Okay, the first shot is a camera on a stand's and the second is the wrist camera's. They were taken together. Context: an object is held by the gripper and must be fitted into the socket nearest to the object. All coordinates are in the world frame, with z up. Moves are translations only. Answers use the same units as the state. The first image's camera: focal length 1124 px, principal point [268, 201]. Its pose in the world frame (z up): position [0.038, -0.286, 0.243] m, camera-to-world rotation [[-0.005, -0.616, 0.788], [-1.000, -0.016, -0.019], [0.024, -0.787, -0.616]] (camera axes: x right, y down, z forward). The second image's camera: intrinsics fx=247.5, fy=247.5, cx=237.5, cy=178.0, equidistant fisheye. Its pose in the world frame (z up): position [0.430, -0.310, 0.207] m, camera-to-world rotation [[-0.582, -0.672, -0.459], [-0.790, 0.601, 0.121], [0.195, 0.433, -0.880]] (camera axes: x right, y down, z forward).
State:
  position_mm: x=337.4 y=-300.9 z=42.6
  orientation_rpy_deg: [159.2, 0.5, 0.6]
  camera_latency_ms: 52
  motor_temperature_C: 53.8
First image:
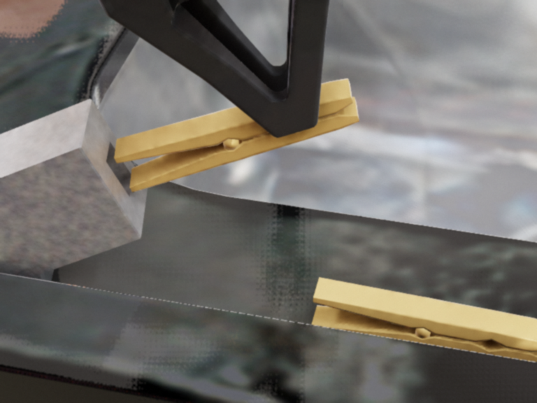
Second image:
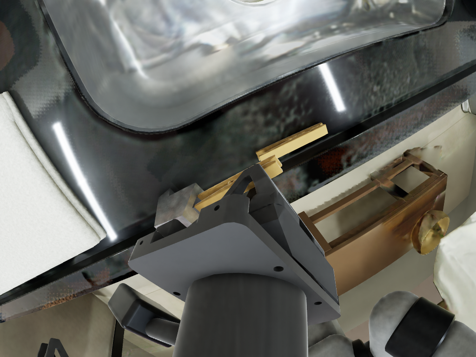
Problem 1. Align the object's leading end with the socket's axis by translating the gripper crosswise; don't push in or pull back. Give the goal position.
x=336.8 y=-301.0 z=42.3
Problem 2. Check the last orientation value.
[159.2, 0.5, 0.6]
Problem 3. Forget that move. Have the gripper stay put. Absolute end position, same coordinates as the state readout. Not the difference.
x=337.4 y=-300.9 z=42.6
